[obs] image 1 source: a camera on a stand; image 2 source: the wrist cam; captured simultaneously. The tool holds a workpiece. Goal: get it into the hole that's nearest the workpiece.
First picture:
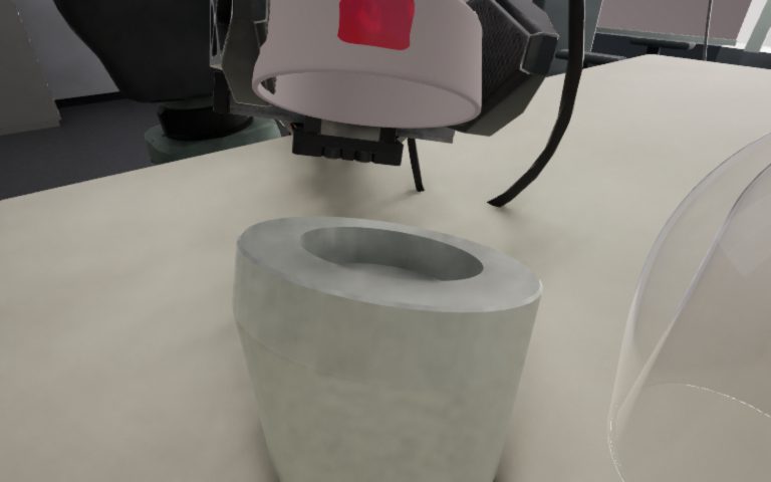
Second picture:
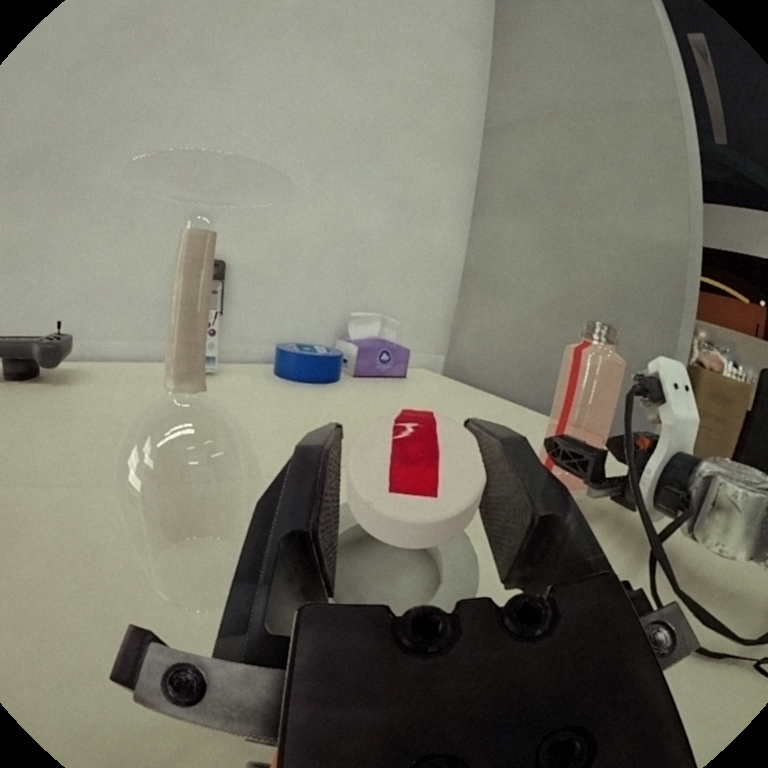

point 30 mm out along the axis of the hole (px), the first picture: [413, 112]
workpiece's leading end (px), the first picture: [367, 106]
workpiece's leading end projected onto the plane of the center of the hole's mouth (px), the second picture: [411, 539]
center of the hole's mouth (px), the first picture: [391, 249]
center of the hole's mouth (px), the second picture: [382, 566]
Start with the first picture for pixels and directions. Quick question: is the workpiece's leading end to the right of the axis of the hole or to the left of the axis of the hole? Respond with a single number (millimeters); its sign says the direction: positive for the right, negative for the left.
-9.0
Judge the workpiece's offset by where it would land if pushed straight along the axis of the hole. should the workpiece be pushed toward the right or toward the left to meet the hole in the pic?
toward the right
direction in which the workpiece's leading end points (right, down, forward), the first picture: [-0.09, 0.99, 0.08]
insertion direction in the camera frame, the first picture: [-0.15, 0.96, 0.23]
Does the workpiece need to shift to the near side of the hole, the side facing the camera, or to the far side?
far
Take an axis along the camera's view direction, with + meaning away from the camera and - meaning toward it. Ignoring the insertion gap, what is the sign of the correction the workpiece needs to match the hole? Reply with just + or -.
+
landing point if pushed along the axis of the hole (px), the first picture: [346, 257]
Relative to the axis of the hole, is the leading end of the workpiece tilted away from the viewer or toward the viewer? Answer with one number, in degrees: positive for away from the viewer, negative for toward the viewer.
-8
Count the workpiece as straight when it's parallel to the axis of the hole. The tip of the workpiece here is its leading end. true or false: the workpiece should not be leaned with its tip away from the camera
false
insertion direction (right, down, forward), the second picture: [0.03, 0.85, 0.52]
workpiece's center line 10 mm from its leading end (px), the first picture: [372, 49]
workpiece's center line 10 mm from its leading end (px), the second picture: [417, 467]
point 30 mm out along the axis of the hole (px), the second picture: [378, 515]
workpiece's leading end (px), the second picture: [414, 487]
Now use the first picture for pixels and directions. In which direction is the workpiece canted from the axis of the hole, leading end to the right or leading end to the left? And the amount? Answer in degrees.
4 degrees right
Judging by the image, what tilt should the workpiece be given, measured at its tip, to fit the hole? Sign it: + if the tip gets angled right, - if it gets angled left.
-4°
